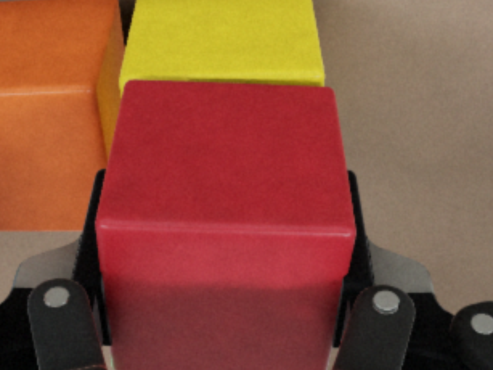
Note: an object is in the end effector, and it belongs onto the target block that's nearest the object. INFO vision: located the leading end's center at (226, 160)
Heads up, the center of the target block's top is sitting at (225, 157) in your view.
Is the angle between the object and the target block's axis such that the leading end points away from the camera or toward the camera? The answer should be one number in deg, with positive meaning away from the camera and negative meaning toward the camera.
0
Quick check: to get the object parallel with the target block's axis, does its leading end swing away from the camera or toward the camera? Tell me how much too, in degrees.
0 degrees
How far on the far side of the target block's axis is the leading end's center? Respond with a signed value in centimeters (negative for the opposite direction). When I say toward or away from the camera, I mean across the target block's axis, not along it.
-0.03
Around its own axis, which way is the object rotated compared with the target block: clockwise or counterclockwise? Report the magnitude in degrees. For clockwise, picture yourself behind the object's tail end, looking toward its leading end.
clockwise, 4 degrees
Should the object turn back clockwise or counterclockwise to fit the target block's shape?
counterclockwise
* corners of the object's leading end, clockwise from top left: (125, 75), (334, 83), (313, 233), (133, 226)
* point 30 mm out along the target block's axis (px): (224, 241)
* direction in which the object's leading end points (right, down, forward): [0.03, -0.60, 0.80]
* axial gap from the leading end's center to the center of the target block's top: 0.18 cm
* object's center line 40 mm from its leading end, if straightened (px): (224, 279)
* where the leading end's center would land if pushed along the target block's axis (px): (226, 156)
